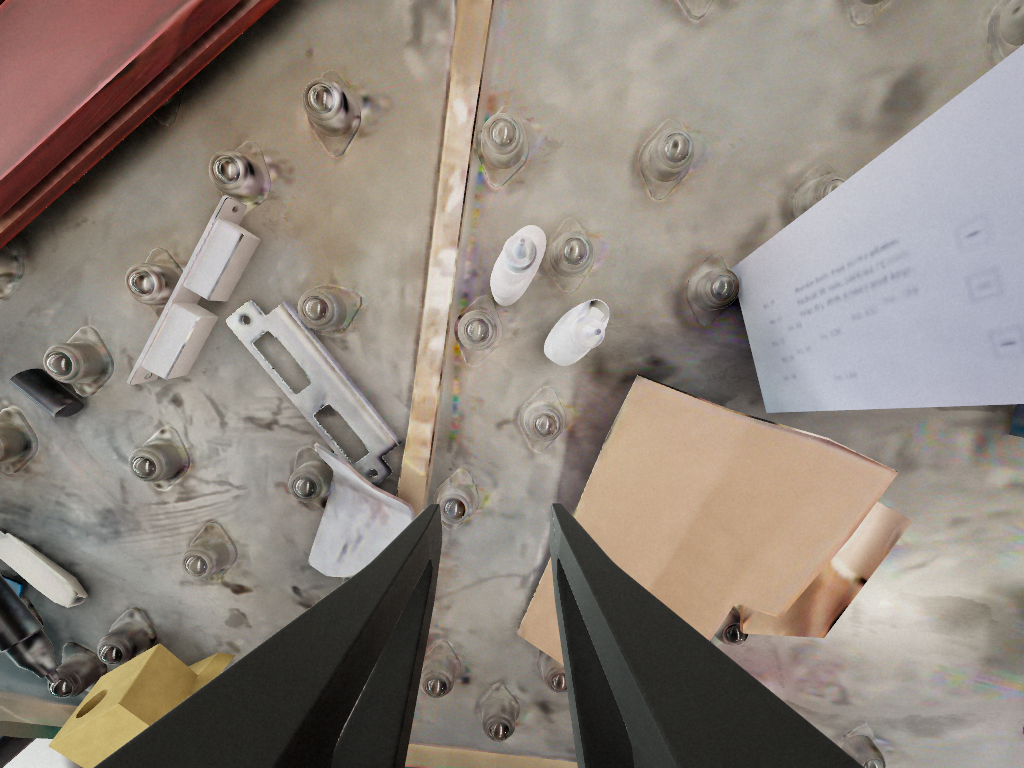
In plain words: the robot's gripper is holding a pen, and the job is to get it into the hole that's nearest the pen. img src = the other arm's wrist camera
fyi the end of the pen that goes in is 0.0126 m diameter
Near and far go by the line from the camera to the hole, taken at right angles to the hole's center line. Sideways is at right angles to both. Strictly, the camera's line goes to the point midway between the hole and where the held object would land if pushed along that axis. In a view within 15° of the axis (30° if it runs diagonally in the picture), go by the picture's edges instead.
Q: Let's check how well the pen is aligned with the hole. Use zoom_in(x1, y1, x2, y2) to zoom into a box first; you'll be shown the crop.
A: zoom_in(0, 590, 160, 750)
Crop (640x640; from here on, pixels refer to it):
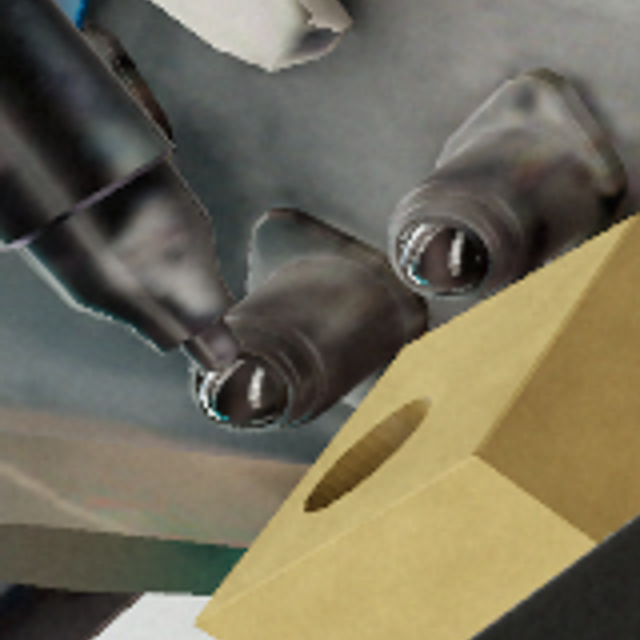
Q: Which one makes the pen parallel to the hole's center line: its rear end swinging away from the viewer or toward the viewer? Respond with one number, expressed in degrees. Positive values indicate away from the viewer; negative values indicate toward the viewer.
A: -13
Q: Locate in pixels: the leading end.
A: (229, 366)
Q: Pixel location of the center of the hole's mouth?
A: (369, 452)
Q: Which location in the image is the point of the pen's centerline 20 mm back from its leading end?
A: (138, 256)
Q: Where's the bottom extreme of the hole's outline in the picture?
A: (305, 512)
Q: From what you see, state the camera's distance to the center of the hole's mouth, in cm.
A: 36.8 cm
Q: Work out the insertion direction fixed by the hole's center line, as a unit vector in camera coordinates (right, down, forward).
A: [0.38, 0.86, 0.33]
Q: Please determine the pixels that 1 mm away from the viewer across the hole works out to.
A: 2.6
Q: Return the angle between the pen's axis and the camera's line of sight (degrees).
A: 85
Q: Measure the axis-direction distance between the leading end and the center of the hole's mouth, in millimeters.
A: 22.9
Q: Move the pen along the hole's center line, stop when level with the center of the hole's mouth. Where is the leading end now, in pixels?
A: (358, 455)
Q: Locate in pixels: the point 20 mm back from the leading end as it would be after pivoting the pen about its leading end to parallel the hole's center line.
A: (109, 282)
